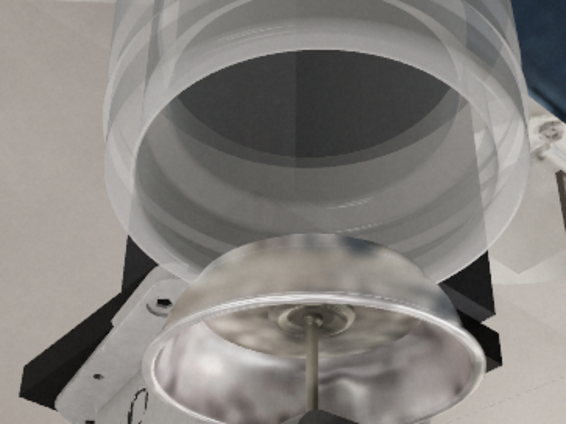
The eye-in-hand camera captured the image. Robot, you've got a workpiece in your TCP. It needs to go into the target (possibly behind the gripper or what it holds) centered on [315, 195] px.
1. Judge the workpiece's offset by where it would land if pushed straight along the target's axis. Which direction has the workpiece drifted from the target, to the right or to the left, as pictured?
It has drifted to the left.

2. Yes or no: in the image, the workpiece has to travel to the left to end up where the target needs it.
No

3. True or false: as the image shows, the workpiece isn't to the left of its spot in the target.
False

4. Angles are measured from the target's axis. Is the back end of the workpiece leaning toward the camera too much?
No

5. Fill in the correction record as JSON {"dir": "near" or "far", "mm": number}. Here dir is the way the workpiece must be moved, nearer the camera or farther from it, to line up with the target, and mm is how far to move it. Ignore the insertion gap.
{"dir": "near", "mm": 5.2}

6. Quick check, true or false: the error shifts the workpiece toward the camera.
False

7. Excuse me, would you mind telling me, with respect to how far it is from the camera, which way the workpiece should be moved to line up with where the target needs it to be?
Nearer the camera
